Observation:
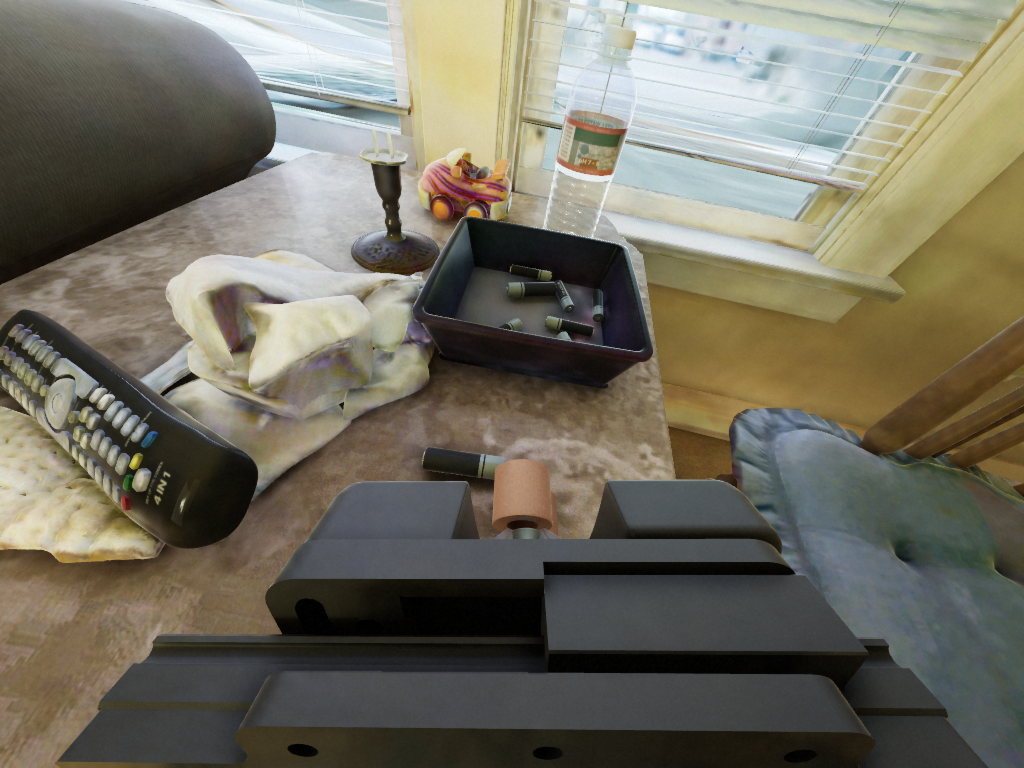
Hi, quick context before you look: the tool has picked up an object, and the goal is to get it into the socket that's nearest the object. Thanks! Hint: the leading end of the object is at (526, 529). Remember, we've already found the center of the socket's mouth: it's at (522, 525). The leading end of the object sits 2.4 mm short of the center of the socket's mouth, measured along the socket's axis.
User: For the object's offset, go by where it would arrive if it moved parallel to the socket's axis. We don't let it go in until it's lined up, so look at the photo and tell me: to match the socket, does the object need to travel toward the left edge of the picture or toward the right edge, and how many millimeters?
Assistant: Toward the left edge, 1.8 mm
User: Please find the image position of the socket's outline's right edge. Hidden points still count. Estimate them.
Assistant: (538, 525)
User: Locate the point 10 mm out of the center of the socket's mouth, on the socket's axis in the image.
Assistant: (522, 547)
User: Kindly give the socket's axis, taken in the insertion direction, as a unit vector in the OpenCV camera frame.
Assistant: [0.02, -0.75, 0.66]
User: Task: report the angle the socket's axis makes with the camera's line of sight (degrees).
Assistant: 72 degrees
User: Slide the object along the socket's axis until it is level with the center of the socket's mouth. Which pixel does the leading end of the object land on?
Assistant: (526, 524)
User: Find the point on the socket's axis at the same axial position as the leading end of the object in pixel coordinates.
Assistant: (522, 530)
